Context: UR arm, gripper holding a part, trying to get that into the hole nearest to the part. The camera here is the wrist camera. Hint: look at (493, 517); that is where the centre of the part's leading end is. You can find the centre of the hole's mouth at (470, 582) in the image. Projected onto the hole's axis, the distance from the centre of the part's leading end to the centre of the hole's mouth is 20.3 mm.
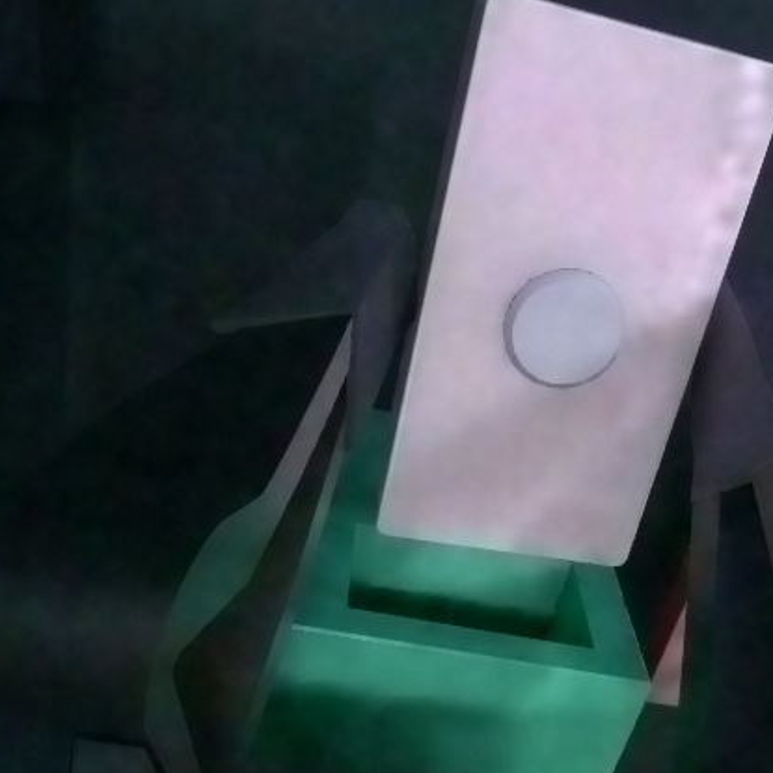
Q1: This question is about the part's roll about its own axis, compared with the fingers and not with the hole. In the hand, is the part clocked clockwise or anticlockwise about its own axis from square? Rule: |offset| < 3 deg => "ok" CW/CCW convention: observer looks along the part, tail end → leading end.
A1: anticlockwise
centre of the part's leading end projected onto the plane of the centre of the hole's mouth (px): (462, 617)

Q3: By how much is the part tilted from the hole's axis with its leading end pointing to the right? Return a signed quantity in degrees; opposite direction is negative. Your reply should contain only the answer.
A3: 1.2
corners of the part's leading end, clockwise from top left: (379, 464), (593, 502), (616, 574), (374, 534)
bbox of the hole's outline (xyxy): [347, 522, 594, 649]
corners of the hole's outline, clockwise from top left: (356, 522), (572, 562), (594, 649), (347, 607)

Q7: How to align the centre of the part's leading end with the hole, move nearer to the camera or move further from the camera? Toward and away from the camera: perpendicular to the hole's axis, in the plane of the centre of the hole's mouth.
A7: further

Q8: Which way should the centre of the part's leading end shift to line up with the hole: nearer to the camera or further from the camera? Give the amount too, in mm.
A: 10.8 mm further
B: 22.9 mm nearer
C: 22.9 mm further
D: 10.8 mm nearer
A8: A
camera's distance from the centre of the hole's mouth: 16.6 cm
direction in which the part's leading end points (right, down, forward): [-0.23, 0.84, 0.48]
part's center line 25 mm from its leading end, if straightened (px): (537, 373)
